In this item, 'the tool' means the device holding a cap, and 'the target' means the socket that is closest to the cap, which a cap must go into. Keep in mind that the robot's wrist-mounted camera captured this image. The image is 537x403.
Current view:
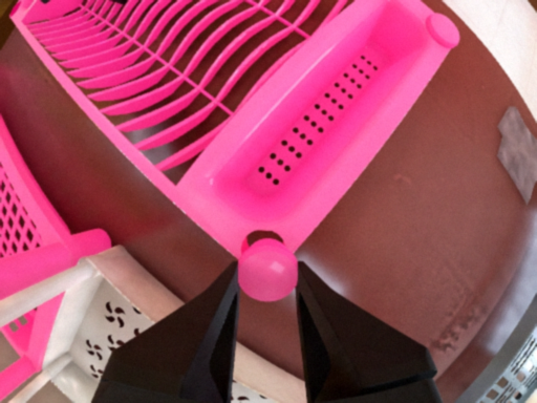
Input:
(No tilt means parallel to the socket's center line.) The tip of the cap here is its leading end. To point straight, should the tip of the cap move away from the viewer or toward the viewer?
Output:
away

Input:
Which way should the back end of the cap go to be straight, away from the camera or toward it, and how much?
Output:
Toward the camera, 11 degrees.

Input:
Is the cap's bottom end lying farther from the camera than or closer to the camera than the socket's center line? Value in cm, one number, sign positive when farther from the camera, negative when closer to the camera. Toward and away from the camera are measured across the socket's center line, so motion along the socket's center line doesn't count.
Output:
0.3

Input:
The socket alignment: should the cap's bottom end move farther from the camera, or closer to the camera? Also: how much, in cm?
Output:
0.3 cm closer
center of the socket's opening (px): [263, 250]
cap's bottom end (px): [267, 257]
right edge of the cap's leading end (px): [288, 258]
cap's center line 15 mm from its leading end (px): [267, 272]
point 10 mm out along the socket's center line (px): [262, 256]
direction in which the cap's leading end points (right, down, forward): [-0.01, -0.25, 0.97]
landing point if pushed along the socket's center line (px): [267, 256]
